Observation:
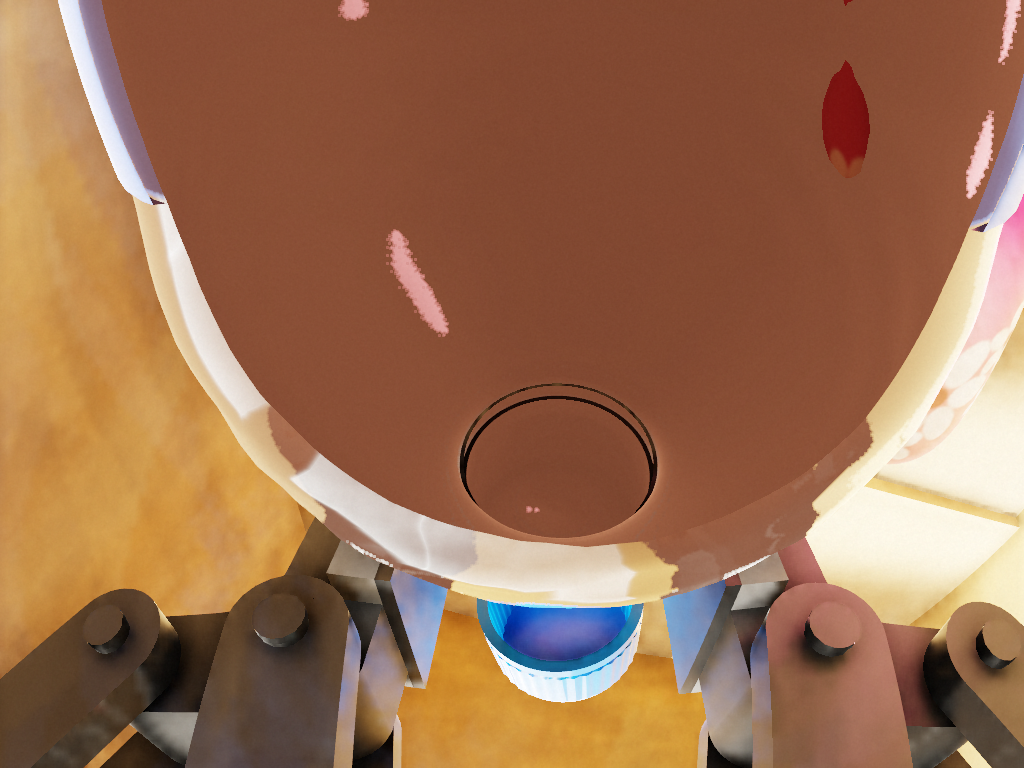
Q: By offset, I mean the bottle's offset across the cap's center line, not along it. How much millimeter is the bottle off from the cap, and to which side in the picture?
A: 1 mm to the right
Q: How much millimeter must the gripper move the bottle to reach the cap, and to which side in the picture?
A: 1 mm to the left
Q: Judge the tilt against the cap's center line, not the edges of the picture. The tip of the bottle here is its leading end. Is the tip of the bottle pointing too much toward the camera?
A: No
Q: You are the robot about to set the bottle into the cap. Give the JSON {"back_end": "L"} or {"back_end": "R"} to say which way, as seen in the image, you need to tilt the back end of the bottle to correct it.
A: {"back_end": "L"}
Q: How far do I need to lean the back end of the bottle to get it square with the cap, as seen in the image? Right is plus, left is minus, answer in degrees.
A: -5°
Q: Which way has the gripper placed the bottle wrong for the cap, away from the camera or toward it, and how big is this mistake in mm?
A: Away from the camera, 3 mm.
